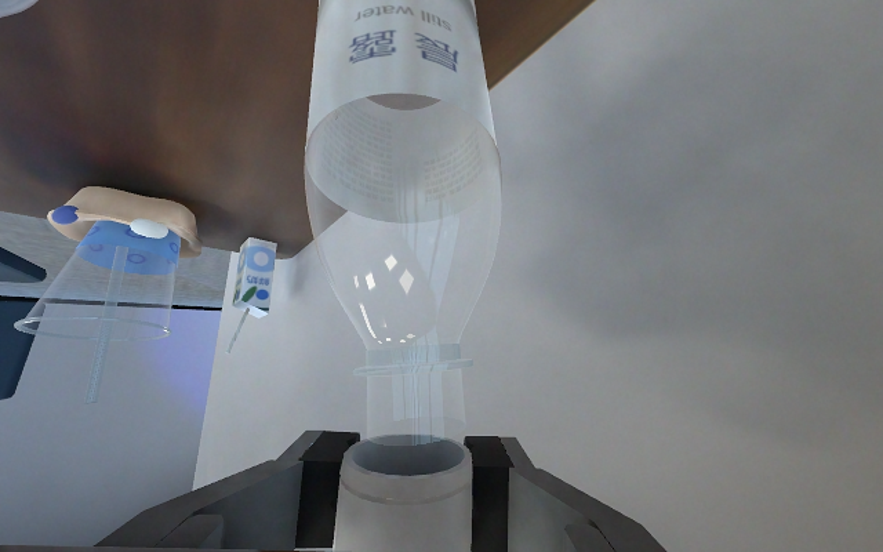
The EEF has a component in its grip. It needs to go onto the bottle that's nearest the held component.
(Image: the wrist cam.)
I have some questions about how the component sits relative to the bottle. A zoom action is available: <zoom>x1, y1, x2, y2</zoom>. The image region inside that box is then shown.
<zoom>260, 262, 550, 552</zoom>
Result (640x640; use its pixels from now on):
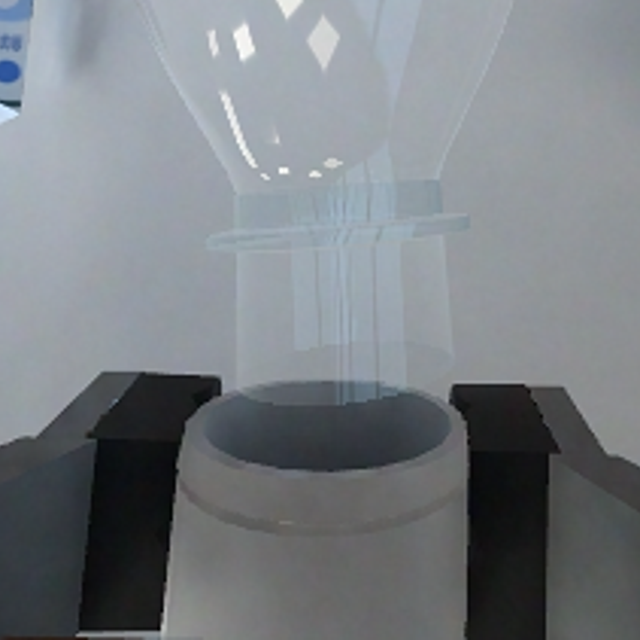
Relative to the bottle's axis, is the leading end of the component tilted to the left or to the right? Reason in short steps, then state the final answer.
Leading end at (329, 417)
10 mm back along its center line: (323, 524)
If it were straight, that would be at (333, 524)
The difference has a component of 10.0 px to the left
At about 9.46 px/mm, that's 10.0 / 9.46 = 1.1 mm
Its tail end leans asin(1.1 / 10) = 6° that way, so its leading end points to the right
Answer: right
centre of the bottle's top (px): (342, 240)
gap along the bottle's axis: 18.3 mm
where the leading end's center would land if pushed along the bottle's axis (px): (323, 244)
